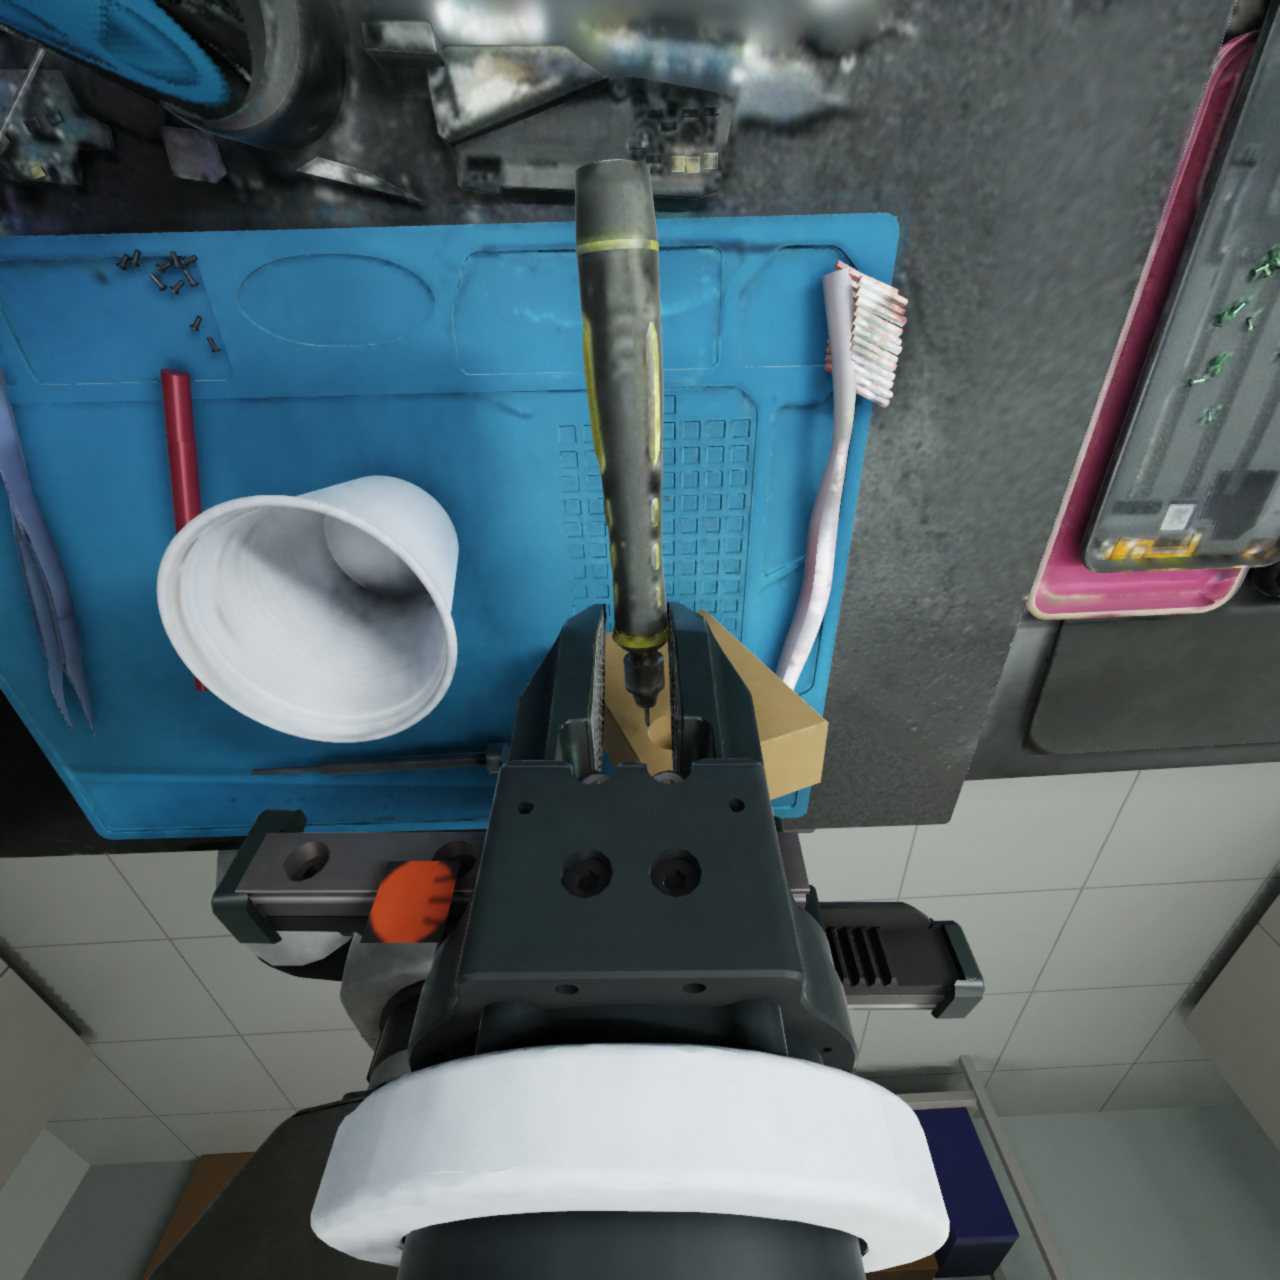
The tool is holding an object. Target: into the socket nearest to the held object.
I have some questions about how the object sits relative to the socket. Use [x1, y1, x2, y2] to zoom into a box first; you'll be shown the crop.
[550, 580, 770, 800]
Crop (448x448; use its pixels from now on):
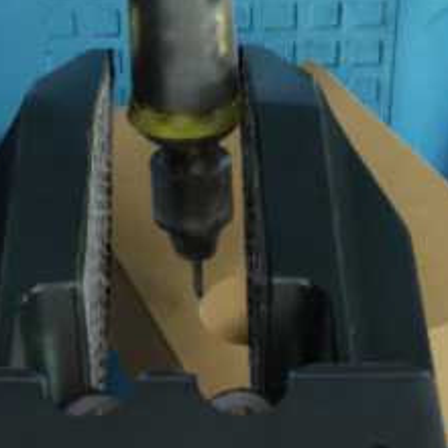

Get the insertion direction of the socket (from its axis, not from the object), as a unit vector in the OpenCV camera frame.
[0.05, 0.86, 0.51]

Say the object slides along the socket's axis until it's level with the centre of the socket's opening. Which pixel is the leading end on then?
[200, 312]

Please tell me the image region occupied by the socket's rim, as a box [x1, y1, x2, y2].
[199, 273, 313, 346]

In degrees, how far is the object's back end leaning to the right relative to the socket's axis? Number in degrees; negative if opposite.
-0.4

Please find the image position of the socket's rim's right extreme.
[313, 306]

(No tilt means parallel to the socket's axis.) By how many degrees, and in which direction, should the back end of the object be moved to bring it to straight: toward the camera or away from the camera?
4.6°, toward the camera

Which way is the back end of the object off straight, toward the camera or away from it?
Away from the camera, by 4.6°.

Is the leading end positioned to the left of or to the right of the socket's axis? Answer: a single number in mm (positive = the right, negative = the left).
-8

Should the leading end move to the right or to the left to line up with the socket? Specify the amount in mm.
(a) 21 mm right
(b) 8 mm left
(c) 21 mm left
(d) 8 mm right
d

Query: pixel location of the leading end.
[199, 297]
